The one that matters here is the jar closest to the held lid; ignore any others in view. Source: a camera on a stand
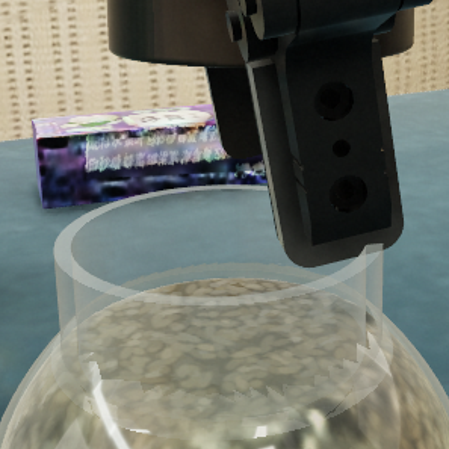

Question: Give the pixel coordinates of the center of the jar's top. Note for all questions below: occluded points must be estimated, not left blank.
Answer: (219, 233)
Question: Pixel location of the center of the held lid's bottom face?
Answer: (260, 45)
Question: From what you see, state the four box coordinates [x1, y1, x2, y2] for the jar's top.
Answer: [53, 184, 383, 305]
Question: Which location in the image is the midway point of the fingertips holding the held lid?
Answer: (296, 198)
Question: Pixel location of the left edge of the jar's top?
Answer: (56, 237)
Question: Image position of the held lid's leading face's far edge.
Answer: (256, 30)
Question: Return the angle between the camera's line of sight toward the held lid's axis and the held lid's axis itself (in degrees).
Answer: 83°
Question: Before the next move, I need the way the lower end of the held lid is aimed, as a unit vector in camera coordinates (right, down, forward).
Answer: [0.02, 0.98, 0.22]
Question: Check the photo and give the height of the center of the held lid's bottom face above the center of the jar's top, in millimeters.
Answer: 31 mm
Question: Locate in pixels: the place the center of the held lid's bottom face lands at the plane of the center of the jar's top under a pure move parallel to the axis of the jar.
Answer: (262, 180)
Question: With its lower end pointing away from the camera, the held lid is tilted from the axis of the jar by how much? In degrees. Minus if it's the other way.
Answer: 0
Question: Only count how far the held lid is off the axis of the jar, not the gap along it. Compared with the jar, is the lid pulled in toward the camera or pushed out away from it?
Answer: Pushed out
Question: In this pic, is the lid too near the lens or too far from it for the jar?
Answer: Too far
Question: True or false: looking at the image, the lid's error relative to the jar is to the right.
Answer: True
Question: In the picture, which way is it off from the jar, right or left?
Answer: right
